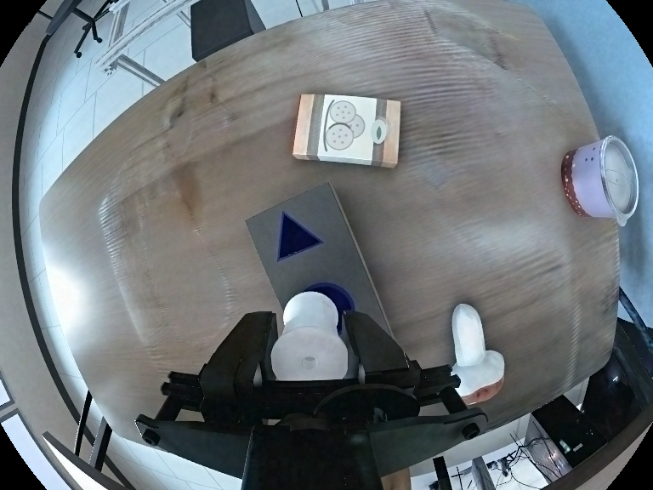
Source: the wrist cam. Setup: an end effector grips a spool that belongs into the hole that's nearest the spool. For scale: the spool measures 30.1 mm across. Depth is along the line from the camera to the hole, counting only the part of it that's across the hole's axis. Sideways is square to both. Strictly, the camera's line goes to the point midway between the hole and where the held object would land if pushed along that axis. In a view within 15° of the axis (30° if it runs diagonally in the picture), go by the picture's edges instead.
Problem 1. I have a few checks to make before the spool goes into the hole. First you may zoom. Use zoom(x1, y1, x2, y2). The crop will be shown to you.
zoom(250, 270, 370, 390)
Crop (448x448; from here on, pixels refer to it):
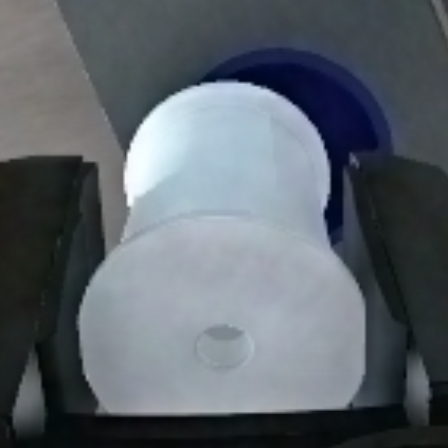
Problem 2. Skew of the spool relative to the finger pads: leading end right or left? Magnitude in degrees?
1° right
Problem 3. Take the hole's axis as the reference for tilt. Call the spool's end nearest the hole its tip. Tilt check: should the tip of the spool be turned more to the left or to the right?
right
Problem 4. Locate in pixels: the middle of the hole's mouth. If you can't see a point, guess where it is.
(281, 155)
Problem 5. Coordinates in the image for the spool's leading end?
(227, 177)
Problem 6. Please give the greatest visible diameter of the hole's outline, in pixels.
192
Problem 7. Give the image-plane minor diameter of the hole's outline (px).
177
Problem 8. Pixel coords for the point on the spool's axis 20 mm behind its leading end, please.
(226, 232)
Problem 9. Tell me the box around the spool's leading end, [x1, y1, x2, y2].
[126, 80, 328, 267]
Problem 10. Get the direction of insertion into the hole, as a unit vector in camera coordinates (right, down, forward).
[0.12, -0.09, 0.99]
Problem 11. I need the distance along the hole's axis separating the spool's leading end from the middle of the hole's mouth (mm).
11.9
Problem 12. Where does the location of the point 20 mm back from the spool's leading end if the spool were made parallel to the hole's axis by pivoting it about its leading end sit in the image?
(200, 231)
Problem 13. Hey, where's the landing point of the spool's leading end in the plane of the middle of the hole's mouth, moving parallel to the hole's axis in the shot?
(240, 151)
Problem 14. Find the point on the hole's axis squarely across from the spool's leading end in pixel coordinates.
(271, 182)
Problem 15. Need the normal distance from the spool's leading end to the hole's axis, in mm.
6.6
